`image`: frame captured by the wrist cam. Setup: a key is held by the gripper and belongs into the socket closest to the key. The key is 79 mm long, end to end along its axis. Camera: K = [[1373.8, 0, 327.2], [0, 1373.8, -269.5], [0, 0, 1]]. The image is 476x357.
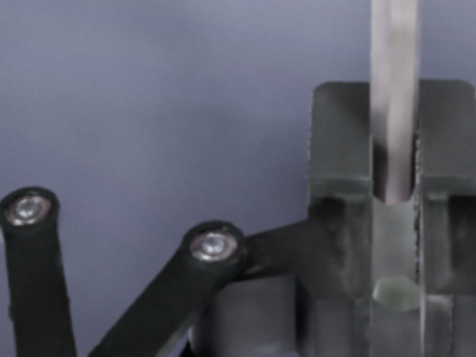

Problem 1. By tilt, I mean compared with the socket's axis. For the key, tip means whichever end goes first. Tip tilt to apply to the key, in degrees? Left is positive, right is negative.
+2.9°

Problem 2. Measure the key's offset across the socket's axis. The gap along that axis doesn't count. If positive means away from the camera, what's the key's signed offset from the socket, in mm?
-4.8 mm

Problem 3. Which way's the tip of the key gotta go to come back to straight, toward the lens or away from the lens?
Toward

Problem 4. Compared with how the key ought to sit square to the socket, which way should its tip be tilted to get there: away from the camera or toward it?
Toward it
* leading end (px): (392, 188)
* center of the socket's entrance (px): (398, 293)
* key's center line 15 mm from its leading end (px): (394, 107)
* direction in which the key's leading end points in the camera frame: [0.01, 0.85, 0.53]
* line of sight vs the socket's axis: 47.6°
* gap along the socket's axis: 21.3 mm
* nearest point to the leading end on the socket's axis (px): (411, 167)
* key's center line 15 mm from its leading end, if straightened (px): (402, 91)
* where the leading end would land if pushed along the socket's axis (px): (378, 317)
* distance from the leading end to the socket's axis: 5.3 mm
